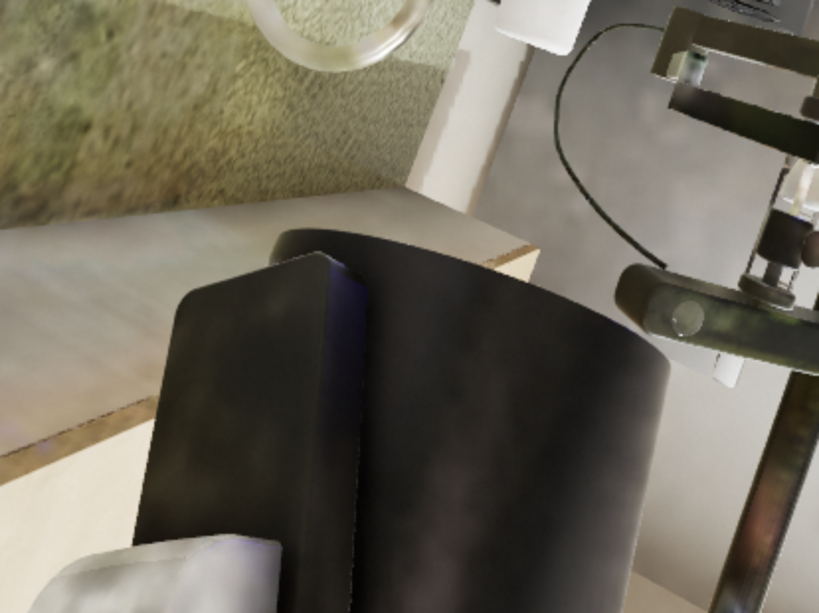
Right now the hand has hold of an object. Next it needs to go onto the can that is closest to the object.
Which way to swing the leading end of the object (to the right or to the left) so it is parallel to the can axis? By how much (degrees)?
3° right
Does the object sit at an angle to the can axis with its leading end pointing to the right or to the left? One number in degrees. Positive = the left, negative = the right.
3
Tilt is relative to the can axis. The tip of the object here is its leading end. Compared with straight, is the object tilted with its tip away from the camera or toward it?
It's tilted with its tip away from the camera.
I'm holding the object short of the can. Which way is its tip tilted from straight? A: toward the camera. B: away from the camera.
B
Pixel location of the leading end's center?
(469, 306)
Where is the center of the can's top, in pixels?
(529, 43)
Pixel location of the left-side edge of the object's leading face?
(279, 240)
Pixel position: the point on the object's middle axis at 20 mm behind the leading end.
(417, 475)
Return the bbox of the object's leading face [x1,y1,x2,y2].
[279, 226, 671, 377]
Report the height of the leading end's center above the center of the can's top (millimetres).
34
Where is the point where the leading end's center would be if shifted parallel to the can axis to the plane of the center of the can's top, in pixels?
(563, 54)
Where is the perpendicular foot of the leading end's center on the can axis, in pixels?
(445, 265)
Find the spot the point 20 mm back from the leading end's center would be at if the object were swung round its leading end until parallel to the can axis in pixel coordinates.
(412, 457)
